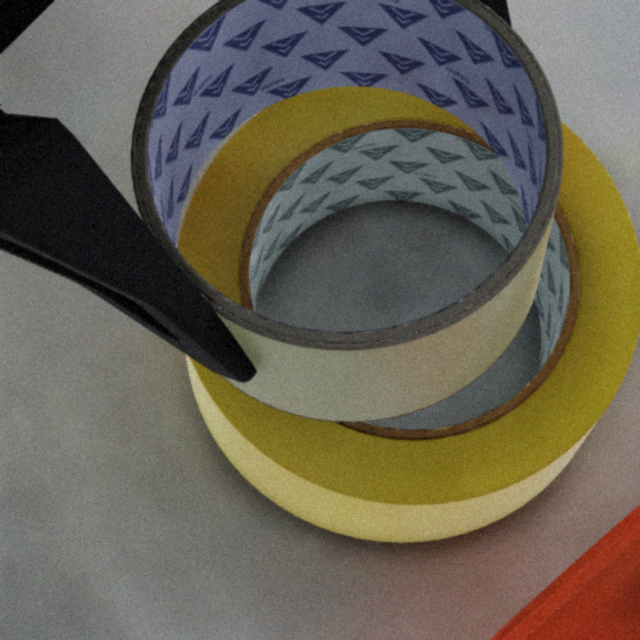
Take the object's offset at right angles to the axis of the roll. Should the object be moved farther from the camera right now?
Yes
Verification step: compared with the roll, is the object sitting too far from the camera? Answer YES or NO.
NO
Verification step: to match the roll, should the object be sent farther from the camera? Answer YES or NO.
YES
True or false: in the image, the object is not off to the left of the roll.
False
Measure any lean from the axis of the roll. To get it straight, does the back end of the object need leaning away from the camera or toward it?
Toward the camera
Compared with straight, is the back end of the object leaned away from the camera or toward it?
Away from the camera
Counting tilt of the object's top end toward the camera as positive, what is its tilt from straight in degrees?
-2°
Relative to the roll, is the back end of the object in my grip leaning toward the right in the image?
No
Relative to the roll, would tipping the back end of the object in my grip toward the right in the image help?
Yes
